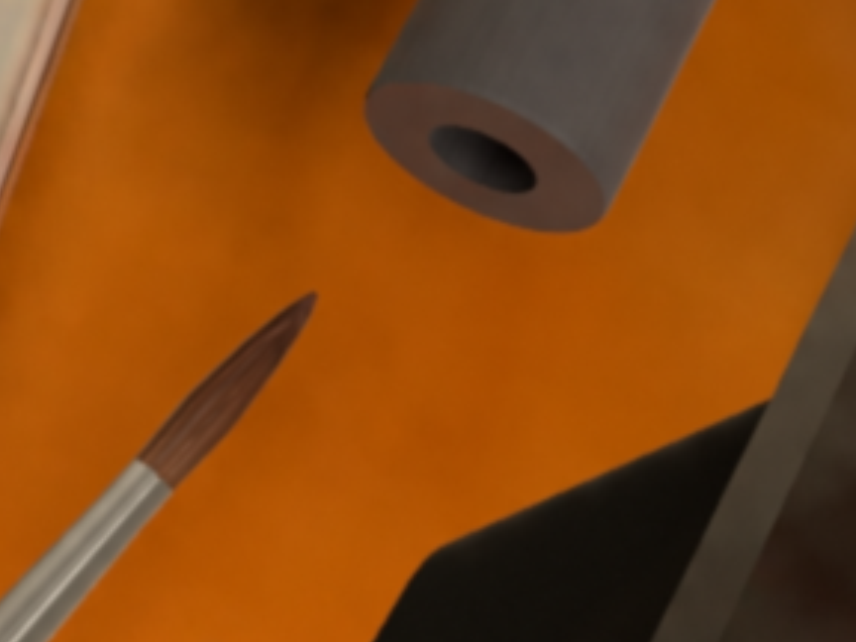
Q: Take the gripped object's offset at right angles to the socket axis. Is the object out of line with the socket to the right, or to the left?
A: left

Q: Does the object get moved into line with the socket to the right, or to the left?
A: right

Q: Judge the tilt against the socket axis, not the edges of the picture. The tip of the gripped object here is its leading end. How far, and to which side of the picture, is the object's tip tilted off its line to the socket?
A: 12.8° to the right

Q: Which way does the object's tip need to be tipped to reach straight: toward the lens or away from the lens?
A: Away from the lens, by 2.1°.
